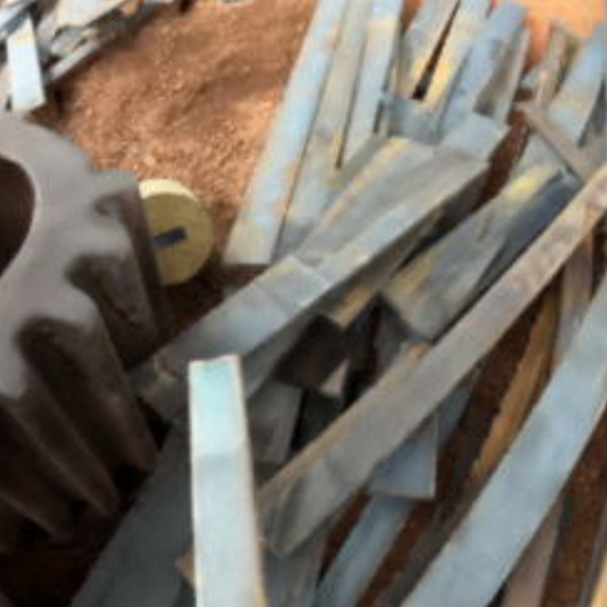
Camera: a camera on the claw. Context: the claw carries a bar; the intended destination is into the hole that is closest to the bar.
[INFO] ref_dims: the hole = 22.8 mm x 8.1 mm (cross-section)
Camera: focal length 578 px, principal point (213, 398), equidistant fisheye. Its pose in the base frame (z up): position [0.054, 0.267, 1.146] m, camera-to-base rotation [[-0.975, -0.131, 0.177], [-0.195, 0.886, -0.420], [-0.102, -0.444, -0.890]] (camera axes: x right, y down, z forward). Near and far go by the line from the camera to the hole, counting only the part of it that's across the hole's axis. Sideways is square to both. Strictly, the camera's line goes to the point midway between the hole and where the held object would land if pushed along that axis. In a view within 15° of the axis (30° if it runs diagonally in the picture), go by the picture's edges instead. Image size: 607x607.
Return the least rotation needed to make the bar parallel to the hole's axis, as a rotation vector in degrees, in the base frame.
[11, 0, 11]
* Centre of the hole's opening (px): (165, 240)
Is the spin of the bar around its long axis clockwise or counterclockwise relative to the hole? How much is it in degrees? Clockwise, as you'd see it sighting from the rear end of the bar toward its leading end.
5 deg clockwise
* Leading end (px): (214, 363)
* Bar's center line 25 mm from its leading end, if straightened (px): (230, 399)
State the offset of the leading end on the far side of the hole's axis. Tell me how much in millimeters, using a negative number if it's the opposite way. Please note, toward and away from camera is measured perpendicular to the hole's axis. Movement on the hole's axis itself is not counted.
5.3
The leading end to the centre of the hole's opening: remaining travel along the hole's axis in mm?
Can't tell exactly at this size: probably 109 to 143 mm. A closer look would help.
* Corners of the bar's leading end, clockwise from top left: (187, 363), (238, 353), (240, 362), (190, 372)
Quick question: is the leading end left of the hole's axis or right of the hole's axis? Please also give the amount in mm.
2.2 mm left
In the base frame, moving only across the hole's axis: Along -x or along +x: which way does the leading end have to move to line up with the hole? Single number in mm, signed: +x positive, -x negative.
-0.2
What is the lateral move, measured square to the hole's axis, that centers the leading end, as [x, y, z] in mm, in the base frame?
[-0.2, -2.9, 5.0]
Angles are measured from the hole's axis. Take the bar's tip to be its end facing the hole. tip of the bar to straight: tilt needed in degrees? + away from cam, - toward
+9°
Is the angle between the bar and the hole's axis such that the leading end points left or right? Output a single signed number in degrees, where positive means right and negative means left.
13
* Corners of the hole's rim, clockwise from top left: (144, 241), (181, 226), (186, 238), (149, 253)
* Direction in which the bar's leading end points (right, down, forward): [-0.05, -0.74, 0.67]
